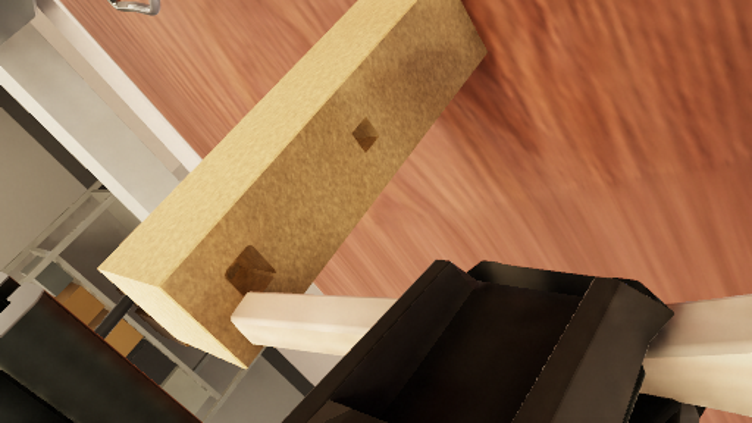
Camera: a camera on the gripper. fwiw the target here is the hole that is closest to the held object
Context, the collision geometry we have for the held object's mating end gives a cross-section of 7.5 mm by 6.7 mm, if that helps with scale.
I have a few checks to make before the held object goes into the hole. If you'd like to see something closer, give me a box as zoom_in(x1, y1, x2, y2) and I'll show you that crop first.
zoom_in(190, 190, 410, 410)
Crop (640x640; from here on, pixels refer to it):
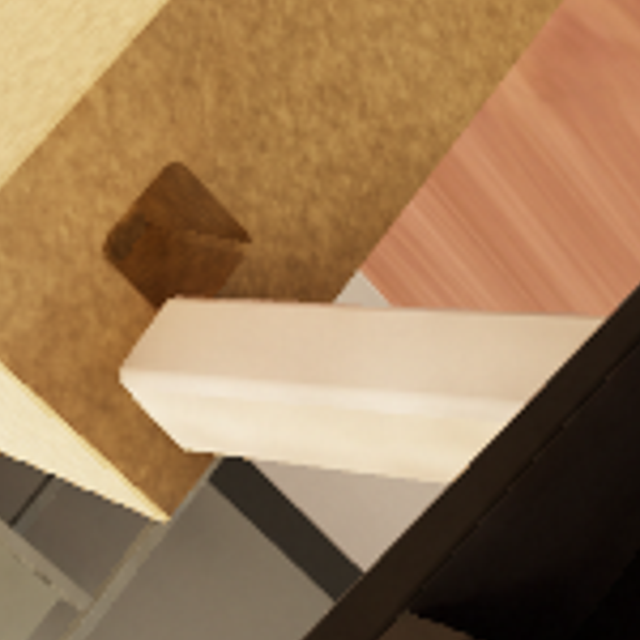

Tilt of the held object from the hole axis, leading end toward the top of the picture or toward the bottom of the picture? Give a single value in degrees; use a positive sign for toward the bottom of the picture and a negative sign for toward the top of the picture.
+7

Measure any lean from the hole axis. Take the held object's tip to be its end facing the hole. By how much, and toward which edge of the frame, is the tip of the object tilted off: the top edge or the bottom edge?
7° toward the bottom edge

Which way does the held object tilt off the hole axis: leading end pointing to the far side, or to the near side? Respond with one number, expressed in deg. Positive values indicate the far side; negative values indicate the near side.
-7
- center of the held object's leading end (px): (173,372)
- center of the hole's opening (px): (178,245)
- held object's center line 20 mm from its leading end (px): (412,398)
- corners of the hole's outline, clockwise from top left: (175,154), (257,242), (182,336), (95,248)
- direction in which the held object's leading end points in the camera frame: [-0.77, 0.04, 0.64]
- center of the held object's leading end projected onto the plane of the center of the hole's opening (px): (155,366)
